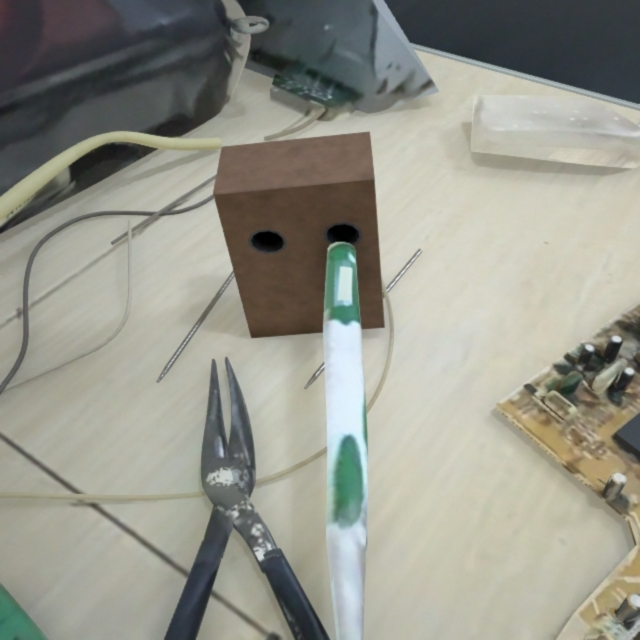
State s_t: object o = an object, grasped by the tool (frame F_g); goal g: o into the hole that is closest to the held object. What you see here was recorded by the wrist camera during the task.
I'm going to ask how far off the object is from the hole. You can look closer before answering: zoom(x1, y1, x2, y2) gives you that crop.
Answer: zoom(240, 180, 410, 350)
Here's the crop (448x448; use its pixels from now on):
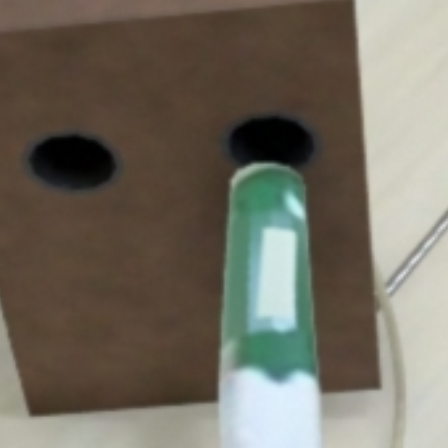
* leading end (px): (267,183)
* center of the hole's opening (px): (271,145)
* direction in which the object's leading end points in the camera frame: [0.00, -0.78, 0.62]
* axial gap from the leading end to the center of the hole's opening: 6.7 mm
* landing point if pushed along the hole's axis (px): (266,156)

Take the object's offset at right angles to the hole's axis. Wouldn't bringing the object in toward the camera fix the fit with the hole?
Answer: Yes

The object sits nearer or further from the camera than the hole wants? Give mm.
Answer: Further, 2.1 mm.

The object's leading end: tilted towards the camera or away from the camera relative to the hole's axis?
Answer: towards
